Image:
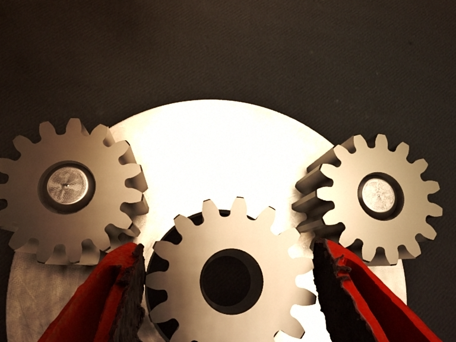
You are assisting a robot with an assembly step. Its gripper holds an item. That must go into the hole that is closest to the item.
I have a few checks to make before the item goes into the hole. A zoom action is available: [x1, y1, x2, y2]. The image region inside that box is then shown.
[110, 102, 350, 342]
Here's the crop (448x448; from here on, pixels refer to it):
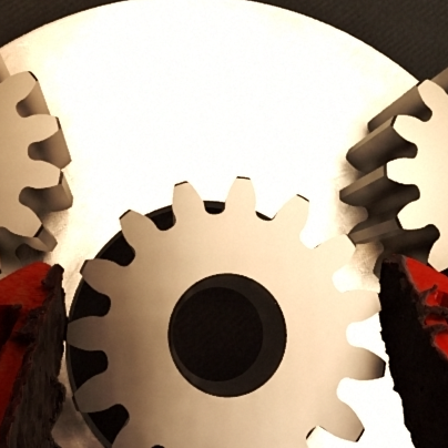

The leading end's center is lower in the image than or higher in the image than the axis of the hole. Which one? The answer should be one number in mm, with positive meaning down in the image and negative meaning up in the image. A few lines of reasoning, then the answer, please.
Leading end at [217, 333], hole at [206, 337]
Gap along the axis ≈ 14.2 mm
Pushed straight in, it lands at [207, 331]
Its miss has a component of 6.3 px up in the image
Scale that way ≈ 5.65 px/mm
Offset = 6.3 / 5.65 = 1.1 mm
Answer: -1.1

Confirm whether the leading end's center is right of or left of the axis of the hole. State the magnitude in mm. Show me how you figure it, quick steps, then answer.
Leading end at [217, 333], hole at [206, 337]
Gap along the axis ≈ 14.2 mm
Pushed straight in, it lands at [207, 331]
Its miss has a component of 1.0 px right
Scale that way ≈ 5.39 px/mm
Offset = 1.0 / 5.39 = 0.2 mm
Answer: 0.2 mm right

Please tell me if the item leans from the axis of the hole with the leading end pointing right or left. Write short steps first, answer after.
Leading end at [217, 333]
20 mm back along its center line: [225, 333]
If it were straight, that would be at [236, 337]
The difference has a component of 11.7 px left
At about 7.16 px/mm, that's 11.7 / 7.16 = 1.6 mm
Its back end leans asin(1.6 / 20) = 5° that way, so its leading end points right
Answer: Right

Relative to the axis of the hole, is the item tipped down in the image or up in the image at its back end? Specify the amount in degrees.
1° up

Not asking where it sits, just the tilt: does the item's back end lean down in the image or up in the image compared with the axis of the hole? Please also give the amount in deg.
1° up
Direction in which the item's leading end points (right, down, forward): [-0.05, 0.28, 0.96]
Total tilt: 5°
